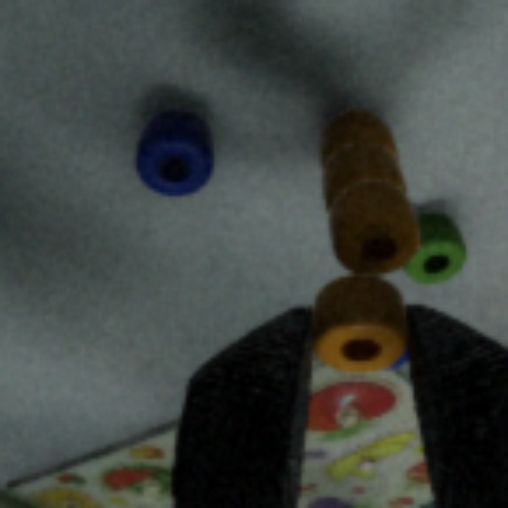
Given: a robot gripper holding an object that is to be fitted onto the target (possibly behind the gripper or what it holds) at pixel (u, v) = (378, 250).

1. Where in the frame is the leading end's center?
(358, 299)
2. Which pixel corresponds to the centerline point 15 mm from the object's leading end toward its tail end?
(360, 339)
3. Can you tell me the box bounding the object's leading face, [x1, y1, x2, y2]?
[315, 271, 402, 325]
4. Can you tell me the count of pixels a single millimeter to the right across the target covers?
3.2
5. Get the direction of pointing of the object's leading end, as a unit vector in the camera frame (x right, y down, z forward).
[-0.03, -0.63, 0.77]
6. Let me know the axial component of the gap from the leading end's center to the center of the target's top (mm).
11.4 mm
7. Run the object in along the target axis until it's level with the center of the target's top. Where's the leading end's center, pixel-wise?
(353, 272)
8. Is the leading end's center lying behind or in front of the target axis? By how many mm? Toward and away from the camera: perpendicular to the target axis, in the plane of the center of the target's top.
Behind, 7.5 mm
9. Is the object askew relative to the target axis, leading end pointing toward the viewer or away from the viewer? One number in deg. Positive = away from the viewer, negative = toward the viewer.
1.1
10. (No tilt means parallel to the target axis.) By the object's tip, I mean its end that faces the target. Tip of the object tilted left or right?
Right
